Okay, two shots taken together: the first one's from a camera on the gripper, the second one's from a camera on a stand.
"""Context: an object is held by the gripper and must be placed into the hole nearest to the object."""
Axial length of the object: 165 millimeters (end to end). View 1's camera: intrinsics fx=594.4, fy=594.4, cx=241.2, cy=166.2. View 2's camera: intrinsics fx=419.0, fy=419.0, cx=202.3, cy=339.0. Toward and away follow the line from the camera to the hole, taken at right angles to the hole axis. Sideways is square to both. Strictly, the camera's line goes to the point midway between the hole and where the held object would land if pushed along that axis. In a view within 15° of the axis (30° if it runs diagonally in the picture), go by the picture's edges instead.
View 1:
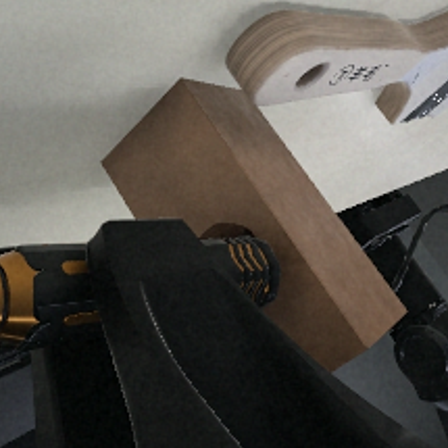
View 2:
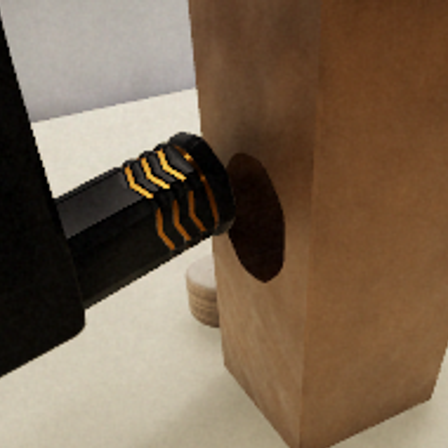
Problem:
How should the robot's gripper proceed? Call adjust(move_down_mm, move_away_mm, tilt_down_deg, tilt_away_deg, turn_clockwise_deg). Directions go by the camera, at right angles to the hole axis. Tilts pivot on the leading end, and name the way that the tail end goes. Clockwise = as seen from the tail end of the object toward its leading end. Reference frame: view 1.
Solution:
adjust(-4.0, 9.1, 9, -10, 0)
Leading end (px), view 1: (253, 273)
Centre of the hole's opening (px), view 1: (228, 265)
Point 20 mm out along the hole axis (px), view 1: (187, 279)
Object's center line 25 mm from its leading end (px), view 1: (181, 280)
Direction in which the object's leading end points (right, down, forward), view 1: [0.66, 0.07, 0.75]
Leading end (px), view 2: (207, 181)
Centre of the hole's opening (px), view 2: (250, 220)
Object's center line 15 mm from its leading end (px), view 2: (140, 219)
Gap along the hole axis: 4.7 mm
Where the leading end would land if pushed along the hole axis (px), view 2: (229, 176)
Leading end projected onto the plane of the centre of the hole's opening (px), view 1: (261, 270)
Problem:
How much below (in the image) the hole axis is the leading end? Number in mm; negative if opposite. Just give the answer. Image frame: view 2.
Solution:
-8.8
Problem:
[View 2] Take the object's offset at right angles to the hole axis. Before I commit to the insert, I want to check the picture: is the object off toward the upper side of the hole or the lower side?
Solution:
It's off toward the upper side in the picture.
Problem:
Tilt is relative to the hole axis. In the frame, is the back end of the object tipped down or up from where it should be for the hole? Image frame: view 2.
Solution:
down
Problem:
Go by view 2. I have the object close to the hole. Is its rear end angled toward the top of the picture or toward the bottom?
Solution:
Bottom
